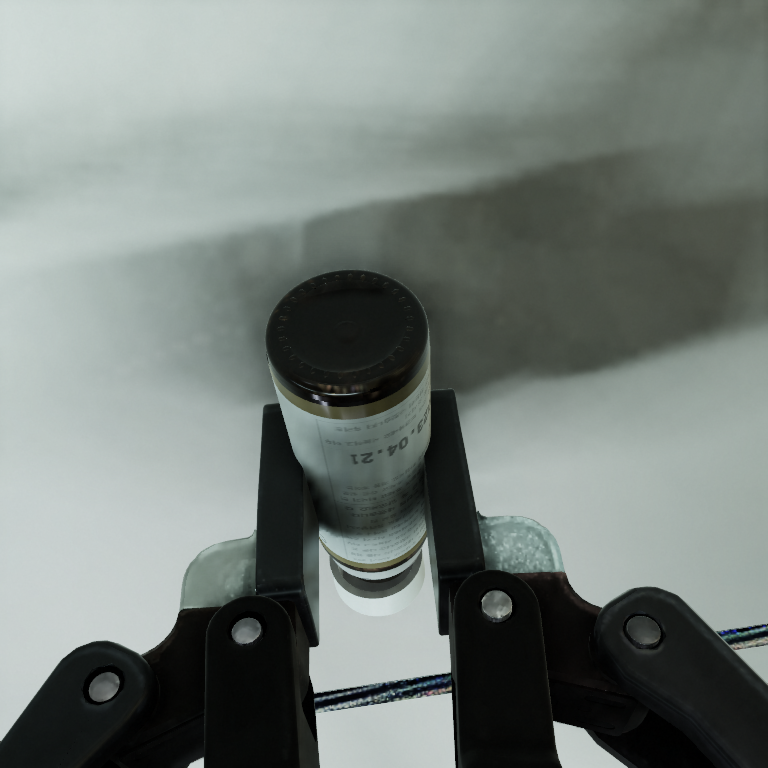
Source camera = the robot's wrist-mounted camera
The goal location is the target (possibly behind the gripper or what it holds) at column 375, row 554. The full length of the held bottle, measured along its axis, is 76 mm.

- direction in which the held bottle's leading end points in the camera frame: [0.05, 0.59, 0.80]
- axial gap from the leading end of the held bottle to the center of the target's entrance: 0.0055 m
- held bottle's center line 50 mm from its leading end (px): [359, 425]

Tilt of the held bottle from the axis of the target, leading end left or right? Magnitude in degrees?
left, 1.6 degrees

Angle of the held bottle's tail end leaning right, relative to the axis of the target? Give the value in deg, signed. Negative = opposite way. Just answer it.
1.6

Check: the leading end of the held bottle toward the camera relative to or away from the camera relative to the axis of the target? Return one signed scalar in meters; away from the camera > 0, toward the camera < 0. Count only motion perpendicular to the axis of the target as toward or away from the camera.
-0.0016
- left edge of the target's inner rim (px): [337, 563]
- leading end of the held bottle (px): [377, 548]
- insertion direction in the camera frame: [0.10, 0.65, 0.76]
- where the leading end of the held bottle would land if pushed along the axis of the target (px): [380, 560]
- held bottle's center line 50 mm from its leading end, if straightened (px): [348, 408]
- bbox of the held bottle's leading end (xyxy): [341, 515, 414, 583]

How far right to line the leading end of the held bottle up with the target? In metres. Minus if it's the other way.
-0.0007

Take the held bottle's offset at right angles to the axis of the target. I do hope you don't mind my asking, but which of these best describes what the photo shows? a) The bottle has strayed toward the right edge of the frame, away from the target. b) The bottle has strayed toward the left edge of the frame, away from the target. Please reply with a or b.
a

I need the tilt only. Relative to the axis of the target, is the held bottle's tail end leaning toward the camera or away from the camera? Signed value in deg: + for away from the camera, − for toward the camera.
-4.6
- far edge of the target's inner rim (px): [368, 521]
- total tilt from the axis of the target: 4.8 degrees
